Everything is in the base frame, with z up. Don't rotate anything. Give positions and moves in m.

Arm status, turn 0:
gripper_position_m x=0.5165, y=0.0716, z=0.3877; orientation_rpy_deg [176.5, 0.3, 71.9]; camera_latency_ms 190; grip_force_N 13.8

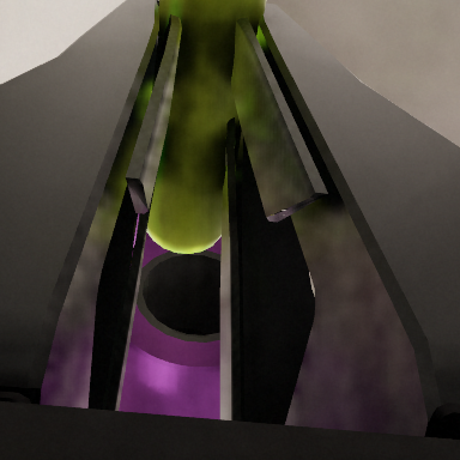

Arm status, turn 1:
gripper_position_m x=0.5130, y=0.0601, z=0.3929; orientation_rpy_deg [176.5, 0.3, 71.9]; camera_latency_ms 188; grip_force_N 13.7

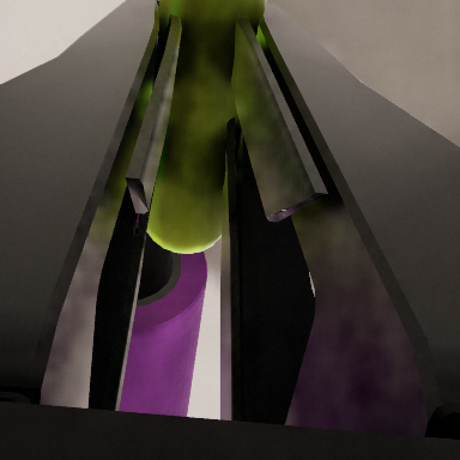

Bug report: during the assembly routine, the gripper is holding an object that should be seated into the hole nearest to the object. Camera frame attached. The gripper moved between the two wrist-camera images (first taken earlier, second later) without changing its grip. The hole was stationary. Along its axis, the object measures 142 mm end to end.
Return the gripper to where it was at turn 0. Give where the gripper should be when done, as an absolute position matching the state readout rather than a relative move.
x=0.5165, y=0.0716, z=0.3877
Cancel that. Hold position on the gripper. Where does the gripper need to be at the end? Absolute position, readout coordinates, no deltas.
x=0.5130, y=0.0601, z=0.3929
